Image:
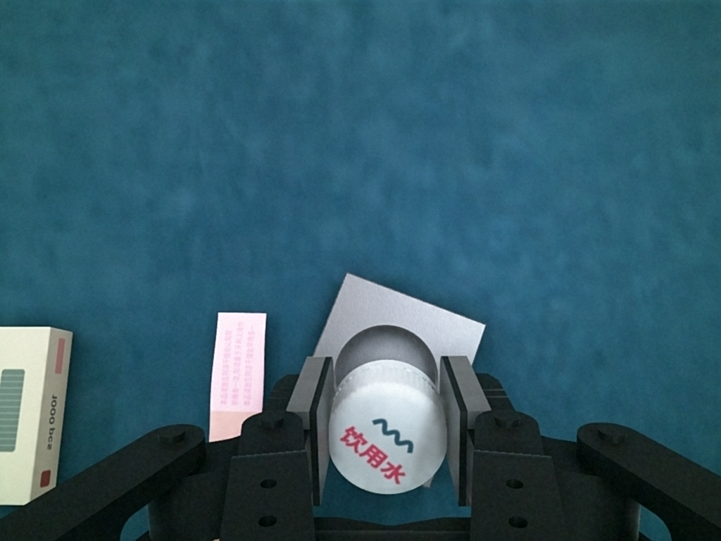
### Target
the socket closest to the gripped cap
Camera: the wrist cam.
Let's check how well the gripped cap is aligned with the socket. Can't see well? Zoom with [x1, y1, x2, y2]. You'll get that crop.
[230, 261, 510, 541]
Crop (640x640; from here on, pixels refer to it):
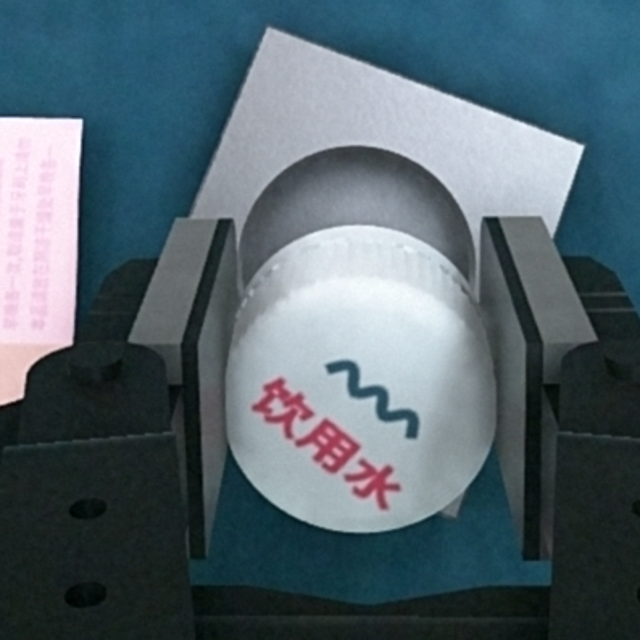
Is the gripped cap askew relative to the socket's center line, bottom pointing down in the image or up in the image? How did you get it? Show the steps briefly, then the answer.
Bottom at [358, 345]
10 mm back along its center line: [359, 385]
If it were straight, that would be at [360, 347]
The difference has a component of 37.8 px down in the image
At about 9.13 px/mm, that's 37.8 / 9.13 = 4.1 mm
Its top leans asin(4.1 / 10) = 24° that way, so its bottom points up in the image
Answer: Up
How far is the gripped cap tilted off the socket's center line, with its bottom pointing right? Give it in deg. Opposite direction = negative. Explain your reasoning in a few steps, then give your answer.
Bottom at [358, 345]
10 mm back along its center line: [359, 385]
If it were straight, that would be at [360, 347]
The difference has a component of 1.1 px left
At about 8.86 px/mm, that's 1.1 / 8.86 = 0.1 mm
Its top leans asin(0.1 / 10) = 1° that way, so its bottom points right
Answer: 1
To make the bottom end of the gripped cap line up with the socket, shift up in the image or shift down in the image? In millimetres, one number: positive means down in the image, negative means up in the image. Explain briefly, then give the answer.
Bottom at [358, 345], socket at [356, 264]
Gap along the axis ≈ 18.0 mm
Pushed straight in, it lands at [356, 343]
Its miss has a component of 78.5 px down in the image
Scale that way ≈ 7.62 px/mm
Offset = 78.5 / 7.62 = 10.3 mm
Answer: -10.3
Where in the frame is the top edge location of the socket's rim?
[355, 145]
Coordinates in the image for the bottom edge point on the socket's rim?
[357, 388]
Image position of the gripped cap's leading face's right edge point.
[486, 346]
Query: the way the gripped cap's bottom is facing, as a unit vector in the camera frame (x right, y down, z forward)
[0.04, -0.21, 0.98]
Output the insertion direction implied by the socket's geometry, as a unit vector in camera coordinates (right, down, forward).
[0.03, 0.22, 0.98]
